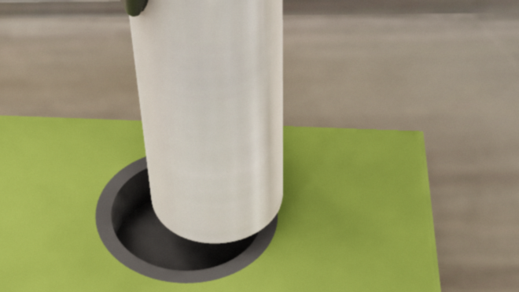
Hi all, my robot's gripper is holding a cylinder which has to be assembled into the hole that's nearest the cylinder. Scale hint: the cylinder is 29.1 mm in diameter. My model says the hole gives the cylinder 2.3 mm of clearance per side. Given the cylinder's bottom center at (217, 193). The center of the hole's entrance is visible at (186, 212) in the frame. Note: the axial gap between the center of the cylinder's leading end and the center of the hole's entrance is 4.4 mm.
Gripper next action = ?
Tilt the cylinder's back end 3.3° right, pivoting on its bottom. Shift the cylinder 7 mm left and 2 mm towards the camera. Then guide it straight in.
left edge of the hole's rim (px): (111, 212)
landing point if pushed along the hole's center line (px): (216, 207)
